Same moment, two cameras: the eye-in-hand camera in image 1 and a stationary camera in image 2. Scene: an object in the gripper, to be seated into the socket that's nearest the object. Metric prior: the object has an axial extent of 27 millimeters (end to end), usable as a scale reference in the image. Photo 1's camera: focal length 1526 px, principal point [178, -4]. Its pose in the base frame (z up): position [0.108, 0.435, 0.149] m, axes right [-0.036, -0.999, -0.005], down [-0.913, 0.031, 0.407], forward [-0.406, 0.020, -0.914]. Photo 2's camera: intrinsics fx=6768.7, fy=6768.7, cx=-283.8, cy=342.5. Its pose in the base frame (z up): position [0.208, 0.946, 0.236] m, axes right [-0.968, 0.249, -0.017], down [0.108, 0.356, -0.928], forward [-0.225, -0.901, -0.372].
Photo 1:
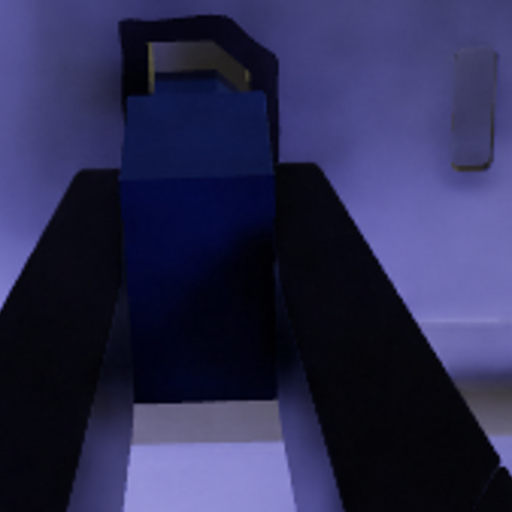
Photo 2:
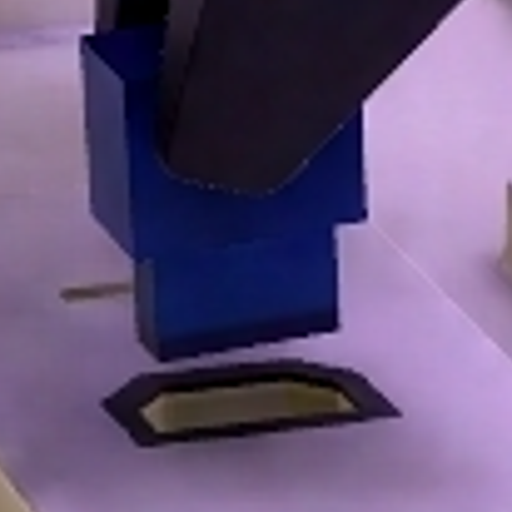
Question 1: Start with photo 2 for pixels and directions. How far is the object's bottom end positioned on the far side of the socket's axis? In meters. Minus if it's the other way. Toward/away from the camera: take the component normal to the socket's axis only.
-0.0005
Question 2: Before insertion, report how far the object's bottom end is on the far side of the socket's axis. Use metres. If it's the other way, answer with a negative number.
-0.0005
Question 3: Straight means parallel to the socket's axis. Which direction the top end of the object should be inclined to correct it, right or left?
It should be inclined to the right.
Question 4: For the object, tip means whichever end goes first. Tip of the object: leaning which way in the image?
Right
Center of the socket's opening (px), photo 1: [201, 123]
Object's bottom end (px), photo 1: [199, 148]
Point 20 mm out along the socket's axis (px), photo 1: [202, 231]
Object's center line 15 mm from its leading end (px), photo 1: [200, 223]
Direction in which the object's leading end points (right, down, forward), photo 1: [0.01, -0.34, 0.94]
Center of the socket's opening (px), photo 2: [242, 399]
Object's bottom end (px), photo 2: [235, 330]
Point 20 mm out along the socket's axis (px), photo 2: [245, 180]
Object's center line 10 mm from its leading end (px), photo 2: [228, 222]
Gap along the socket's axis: 0.0065 m
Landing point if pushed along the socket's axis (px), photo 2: [234, 401]
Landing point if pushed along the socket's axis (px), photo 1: [198, 116]
